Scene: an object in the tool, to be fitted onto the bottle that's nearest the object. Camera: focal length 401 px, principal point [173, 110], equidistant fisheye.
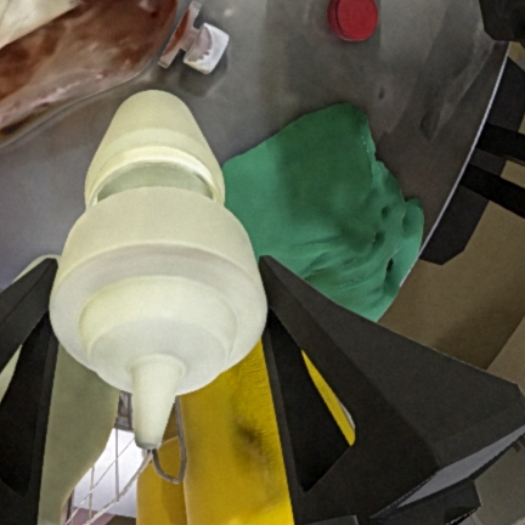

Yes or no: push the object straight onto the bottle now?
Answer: No. Swing the object's tail end 7° toward the viewer, pivoting on its leading end. Then slide it straight on.
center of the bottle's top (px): [155, 226]
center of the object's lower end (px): [158, 268]
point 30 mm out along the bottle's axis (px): [156, 273]
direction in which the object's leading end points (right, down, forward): [-0.03, -0.30, 0.95]
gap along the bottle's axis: 27.2 mm
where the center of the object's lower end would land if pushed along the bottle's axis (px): [156, 226]
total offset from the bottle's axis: 0.5 mm
